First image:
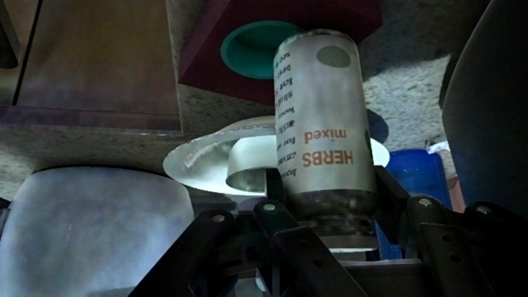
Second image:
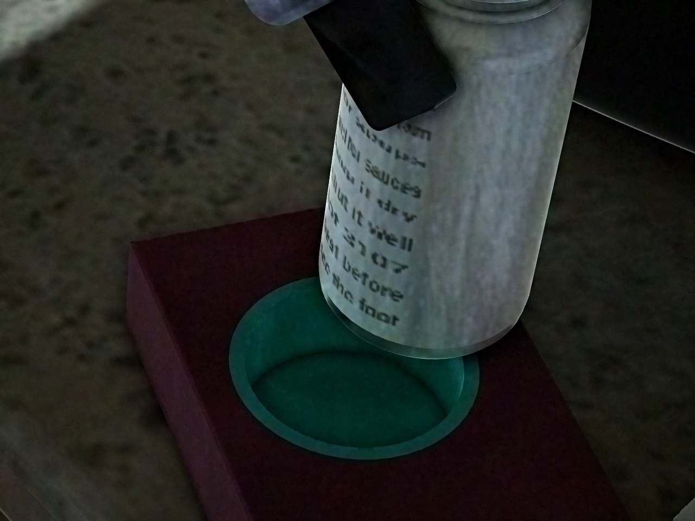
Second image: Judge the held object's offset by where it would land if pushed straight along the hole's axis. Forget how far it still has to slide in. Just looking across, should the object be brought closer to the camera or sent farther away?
closer
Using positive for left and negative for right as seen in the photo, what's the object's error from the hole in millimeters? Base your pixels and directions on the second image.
-11.7 mm
